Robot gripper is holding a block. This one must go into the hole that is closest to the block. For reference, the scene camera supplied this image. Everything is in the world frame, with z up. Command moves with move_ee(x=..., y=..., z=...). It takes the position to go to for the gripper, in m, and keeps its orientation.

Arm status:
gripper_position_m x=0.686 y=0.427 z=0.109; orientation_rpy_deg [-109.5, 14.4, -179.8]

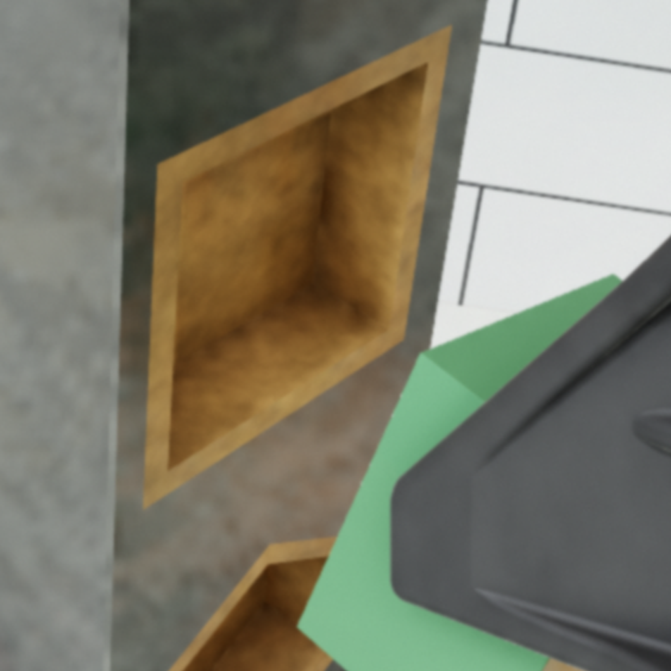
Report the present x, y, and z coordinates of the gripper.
x=0.686 y=0.427 z=0.109
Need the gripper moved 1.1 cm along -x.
move_ee(x=0.675, y=0.427, z=0.109)
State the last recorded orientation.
[-109.5, 14.4, -179.8]
